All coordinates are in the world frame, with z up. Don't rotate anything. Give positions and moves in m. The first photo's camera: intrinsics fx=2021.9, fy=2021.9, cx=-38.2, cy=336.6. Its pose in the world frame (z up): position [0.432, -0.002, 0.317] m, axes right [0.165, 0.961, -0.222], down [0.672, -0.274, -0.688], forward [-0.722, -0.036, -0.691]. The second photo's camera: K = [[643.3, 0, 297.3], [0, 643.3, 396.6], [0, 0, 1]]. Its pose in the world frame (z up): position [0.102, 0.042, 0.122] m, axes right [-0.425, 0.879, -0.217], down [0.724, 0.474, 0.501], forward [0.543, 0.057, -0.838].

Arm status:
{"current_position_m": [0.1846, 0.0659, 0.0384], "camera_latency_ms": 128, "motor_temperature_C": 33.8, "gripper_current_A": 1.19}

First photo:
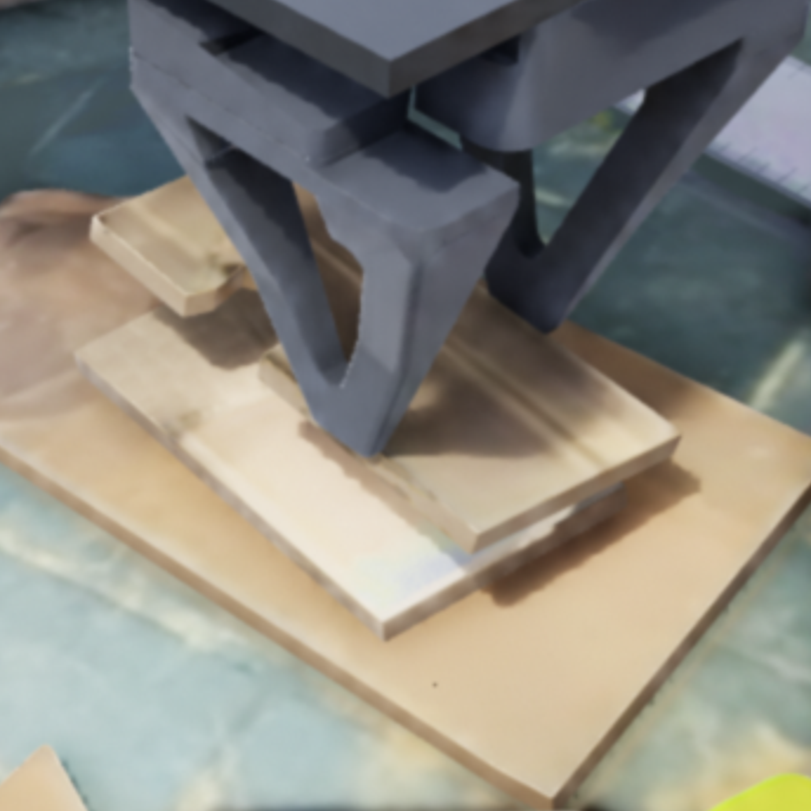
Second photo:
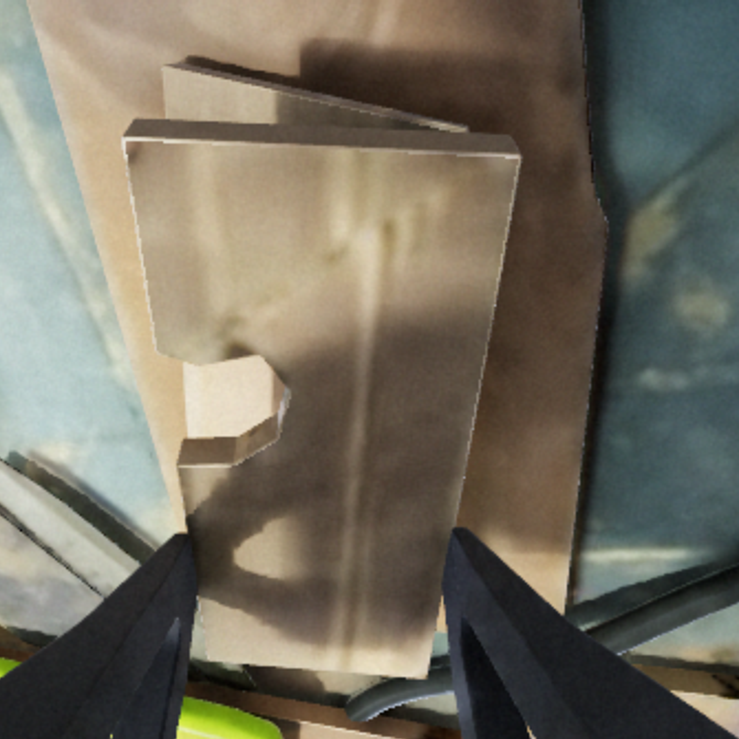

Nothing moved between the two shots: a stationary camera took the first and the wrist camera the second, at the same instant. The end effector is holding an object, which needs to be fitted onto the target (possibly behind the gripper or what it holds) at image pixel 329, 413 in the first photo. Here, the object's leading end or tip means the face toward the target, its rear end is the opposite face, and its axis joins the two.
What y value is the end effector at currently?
0.0659 m

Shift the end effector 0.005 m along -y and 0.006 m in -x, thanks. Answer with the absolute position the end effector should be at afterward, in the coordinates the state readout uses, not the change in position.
[0.1786, 0.0609, 0.0384]
